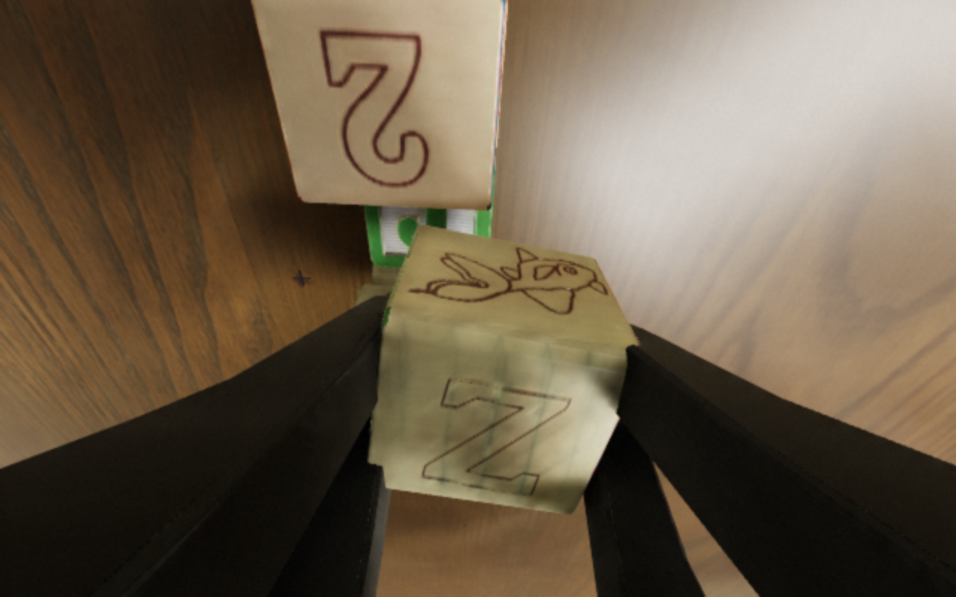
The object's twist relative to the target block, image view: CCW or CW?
CW
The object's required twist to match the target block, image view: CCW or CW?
CCW
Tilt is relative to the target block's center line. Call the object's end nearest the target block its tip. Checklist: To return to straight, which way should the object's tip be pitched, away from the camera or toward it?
The tip should be pitched 10° toward the camera.
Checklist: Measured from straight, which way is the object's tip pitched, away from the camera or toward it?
The tip is pitched 10° away from the camera.
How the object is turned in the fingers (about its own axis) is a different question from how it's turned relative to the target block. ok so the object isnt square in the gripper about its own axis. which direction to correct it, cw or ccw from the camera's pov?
ccw
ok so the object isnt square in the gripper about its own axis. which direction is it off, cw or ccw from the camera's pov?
cw
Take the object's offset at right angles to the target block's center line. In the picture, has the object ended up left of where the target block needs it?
No
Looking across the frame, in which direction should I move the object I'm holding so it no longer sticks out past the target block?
To the left.
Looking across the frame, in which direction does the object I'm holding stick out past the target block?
To the right.
